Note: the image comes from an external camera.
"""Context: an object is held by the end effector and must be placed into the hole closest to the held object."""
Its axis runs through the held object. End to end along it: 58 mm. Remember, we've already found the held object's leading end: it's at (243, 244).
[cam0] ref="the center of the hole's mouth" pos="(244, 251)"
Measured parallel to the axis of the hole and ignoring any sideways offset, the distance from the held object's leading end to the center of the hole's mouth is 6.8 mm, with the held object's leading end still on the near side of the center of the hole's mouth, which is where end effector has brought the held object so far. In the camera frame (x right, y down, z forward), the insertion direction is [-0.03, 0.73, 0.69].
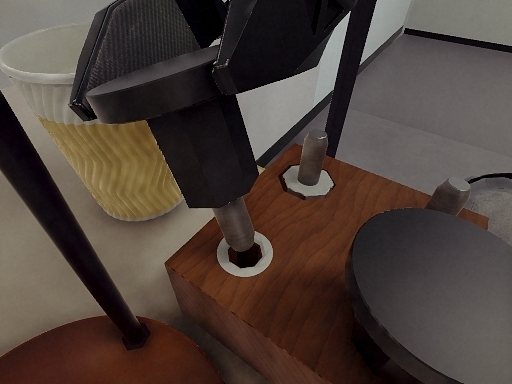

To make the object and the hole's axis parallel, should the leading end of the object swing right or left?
Left

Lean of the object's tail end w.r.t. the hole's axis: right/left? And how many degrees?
Left, 16 deg

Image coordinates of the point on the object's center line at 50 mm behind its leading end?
(186, 98)

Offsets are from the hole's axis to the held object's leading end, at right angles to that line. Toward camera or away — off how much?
2 mm toward the camera.

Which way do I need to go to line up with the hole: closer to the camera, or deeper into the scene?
Deeper into the scene.

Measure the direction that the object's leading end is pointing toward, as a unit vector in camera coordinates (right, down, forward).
[0.26, 0.81, 0.52]

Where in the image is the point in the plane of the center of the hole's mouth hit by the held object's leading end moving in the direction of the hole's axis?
(243, 255)

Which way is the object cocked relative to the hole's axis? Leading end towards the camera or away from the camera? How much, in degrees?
Towards, 11 deg

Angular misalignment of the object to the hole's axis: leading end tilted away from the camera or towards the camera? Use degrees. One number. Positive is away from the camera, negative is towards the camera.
-11

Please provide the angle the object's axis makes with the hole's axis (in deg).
19 deg
